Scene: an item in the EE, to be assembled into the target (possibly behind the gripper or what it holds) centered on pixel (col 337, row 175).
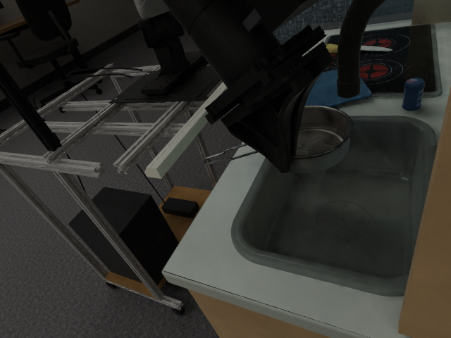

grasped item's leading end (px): [306, 150]
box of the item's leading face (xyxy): [269, 129, 347, 175]
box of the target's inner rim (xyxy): [229, 118, 431, 290]
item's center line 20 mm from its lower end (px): [305, 135]
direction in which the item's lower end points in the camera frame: [0.26, 0.76, 0.60]
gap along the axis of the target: 1.7 cm
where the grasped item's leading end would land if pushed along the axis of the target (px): [308, 161]
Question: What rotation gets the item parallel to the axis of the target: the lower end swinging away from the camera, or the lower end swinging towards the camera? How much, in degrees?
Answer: 0°
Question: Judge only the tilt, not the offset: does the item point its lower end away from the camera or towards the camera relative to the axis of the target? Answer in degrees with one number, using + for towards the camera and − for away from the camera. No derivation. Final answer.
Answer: 0
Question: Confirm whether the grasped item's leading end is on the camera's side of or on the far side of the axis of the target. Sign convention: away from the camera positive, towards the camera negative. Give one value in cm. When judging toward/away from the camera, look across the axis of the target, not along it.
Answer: 2.7
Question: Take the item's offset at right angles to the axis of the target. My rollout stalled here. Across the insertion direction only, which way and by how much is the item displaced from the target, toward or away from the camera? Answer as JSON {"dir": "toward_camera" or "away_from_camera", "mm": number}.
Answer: {"dir": "away_from_camera", "mm": 27}
